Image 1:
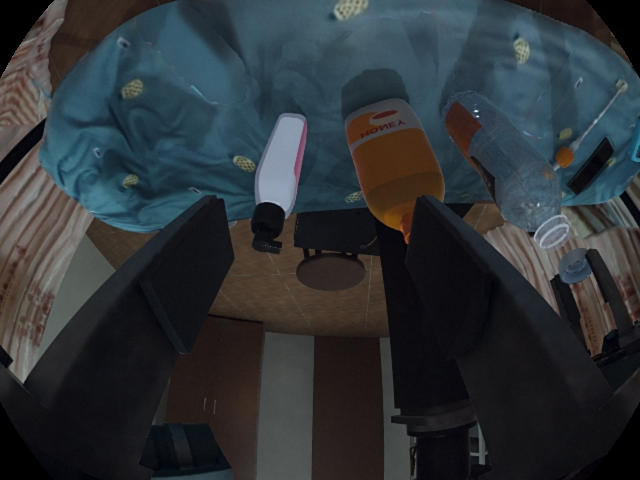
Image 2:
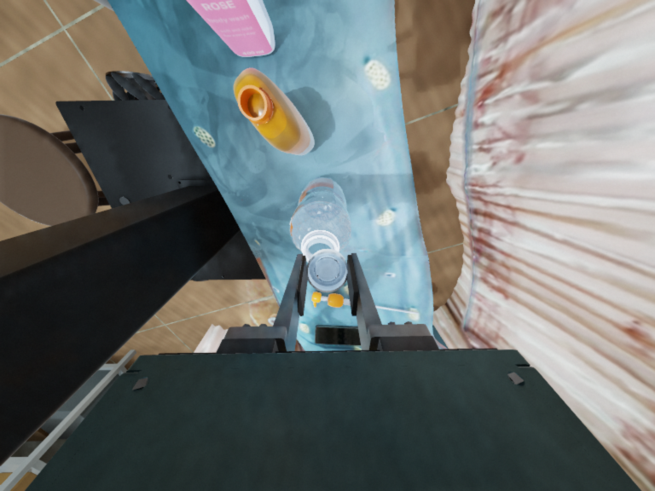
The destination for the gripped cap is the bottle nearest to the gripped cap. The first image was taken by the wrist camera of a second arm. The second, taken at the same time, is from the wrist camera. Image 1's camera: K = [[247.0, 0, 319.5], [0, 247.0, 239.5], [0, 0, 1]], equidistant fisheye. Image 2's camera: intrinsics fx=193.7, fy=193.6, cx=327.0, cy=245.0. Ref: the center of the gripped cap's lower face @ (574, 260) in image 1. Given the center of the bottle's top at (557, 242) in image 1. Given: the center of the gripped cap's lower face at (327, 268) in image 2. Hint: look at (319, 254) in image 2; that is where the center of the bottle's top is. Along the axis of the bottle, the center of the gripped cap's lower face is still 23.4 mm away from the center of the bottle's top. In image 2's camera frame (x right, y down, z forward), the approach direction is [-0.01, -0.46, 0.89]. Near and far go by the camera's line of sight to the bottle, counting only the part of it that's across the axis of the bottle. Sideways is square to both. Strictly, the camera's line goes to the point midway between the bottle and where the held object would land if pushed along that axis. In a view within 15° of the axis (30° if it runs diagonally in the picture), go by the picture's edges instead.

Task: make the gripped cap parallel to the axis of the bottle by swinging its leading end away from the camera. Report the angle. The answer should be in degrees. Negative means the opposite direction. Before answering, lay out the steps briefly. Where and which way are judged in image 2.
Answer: Leading end at (327, 268)
10 mm back along its center line: (327, 271)
If it were straight, that would be at (327, 274)
The difference has a component of 3.1 px towards the camera
At about 1.02 px/mm, that's 3.1 / 1.02 = 3.0 mm
Its back end leans asin(3.0 / 10) = 17° that way, so its leading end points away from the camera
So: -17
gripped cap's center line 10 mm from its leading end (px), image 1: (577, 270)
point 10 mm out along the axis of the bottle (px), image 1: (562, 252)
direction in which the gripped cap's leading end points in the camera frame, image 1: [0.31, -0.73, 0.61]
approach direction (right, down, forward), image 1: [0.01, -0.80, 0.60]
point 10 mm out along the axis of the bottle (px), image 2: (319, 260)
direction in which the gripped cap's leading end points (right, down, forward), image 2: [0.00, -0.17, 0.99]
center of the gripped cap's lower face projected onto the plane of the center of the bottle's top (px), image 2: (327, 254)
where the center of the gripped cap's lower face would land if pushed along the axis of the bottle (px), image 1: (562, 238)
